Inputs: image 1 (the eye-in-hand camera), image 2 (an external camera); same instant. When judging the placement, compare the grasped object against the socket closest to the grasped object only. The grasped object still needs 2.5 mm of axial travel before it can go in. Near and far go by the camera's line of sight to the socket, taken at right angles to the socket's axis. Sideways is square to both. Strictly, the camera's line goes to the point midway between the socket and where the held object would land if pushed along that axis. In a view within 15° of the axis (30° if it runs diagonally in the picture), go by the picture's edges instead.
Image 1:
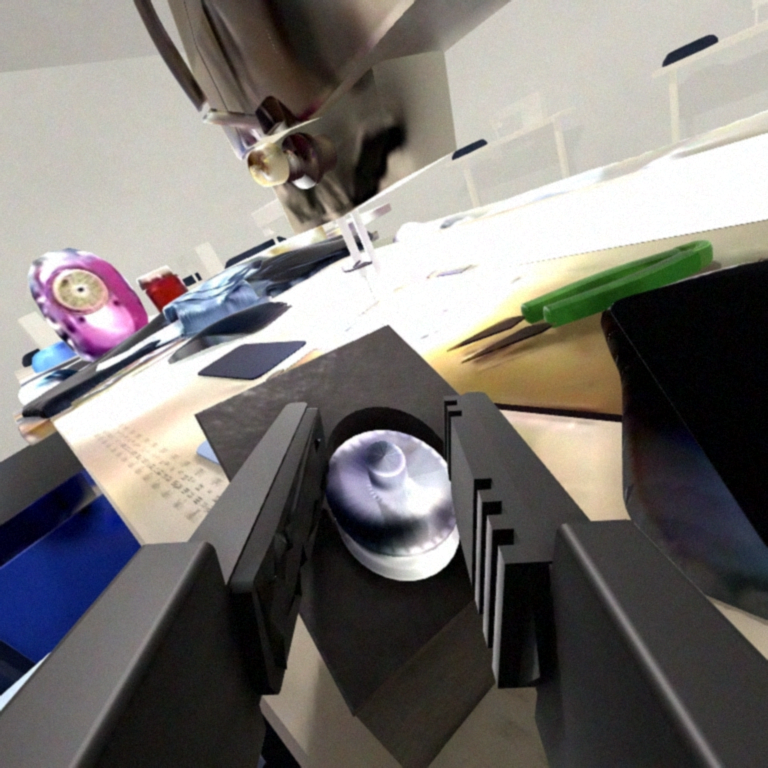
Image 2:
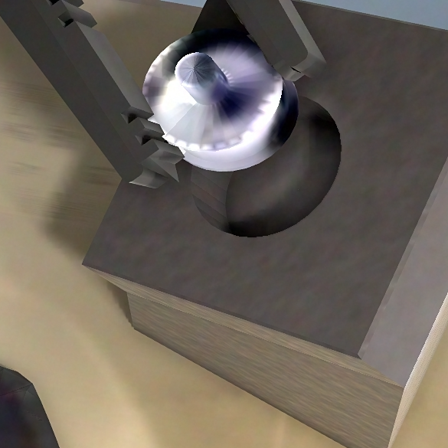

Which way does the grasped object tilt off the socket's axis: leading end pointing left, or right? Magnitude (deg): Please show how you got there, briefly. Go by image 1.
Leading end at x=395, y=513
10 mm back along its center line: x=392, y=484
If it were straight, that would be at x=401, y=491
The difference has a component of 9.8 px left
At about 6.13 px/mm, that's 9.8 / 6.13 = 1.6 mm
Its back end leans asin(1.6 / 10) = 9° that way, so its leading end points right
So: 9 degrees right
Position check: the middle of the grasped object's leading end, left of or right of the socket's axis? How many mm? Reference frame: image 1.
2.8 mm right
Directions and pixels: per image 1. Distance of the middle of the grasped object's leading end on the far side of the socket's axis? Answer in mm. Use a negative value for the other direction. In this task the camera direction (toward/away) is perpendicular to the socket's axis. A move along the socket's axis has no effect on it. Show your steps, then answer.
Image 1: leading end at x=395, y=513, socket at x=391, y=463
Image 2: leading end at x=230, y=111, socket at x=264, y=164
Let g be the gap along the axis, d the offset away from image 1's camera, and s the offset to the right in image 1
s ≈ 2.8 mm
In image 1 it looks -8.7 mm out along the axis: 0.45 g + 0.89 d - 0.03 s = -8.7
In image 2 it looks 9.5 mm out along the axis: 0.69 g - 0.6 d + 0.39 s = 9.5
Solving: g = 2.6 mm, d = -11.0 mm
So: -11.0
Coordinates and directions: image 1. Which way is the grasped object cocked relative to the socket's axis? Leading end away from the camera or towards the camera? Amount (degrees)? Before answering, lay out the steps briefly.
Leading end at x=395, y=513
10 mm back along its center line: x=392, y=484
If it were straight, that would be at x=401, y=491
The difference has a component of 5.2 px away from the camera
At about 5.77 px/mm, that's 5.2 / 5.77 = 0.9 mm
Its back end leans asin(0.9 / 10) = 5° that way, so its leading end points towards the camera
So: 5 degrees towards
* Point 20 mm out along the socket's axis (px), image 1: x=400, y=408
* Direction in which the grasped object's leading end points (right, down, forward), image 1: [0.07, 0.71, 0.71]
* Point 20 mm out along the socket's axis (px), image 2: x=190, y=109
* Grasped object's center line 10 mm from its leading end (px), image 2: x=203, y=84
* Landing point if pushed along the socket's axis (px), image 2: x=239, y=118
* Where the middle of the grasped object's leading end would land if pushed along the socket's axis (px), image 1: x=394, y=517
